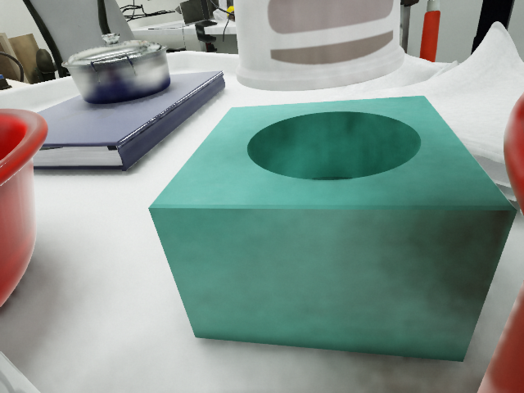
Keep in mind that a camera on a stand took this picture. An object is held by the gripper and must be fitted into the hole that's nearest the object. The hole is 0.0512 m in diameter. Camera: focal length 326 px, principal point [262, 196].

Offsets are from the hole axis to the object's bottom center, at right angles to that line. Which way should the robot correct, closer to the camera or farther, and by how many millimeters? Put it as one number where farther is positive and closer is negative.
-2.4 mm

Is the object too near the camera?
No

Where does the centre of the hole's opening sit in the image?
[329, 138]

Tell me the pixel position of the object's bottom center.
[316, 68]

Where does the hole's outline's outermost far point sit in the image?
[327, 111]

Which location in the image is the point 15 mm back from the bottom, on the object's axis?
[314, 7]

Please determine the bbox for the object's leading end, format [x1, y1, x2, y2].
[237, 51, 403, 91]

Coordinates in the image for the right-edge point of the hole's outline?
[418, 134]

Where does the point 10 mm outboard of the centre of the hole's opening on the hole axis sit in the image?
[329, 106]

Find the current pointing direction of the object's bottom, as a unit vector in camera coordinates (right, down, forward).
[0.13, 0.84, 0.53]

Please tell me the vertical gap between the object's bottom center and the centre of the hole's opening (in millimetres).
20.6 mm

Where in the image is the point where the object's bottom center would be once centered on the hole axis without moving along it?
[328, 68]

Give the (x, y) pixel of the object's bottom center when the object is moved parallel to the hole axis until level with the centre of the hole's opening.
[318, 136]

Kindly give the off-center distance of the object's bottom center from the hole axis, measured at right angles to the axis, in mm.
4.1 mm
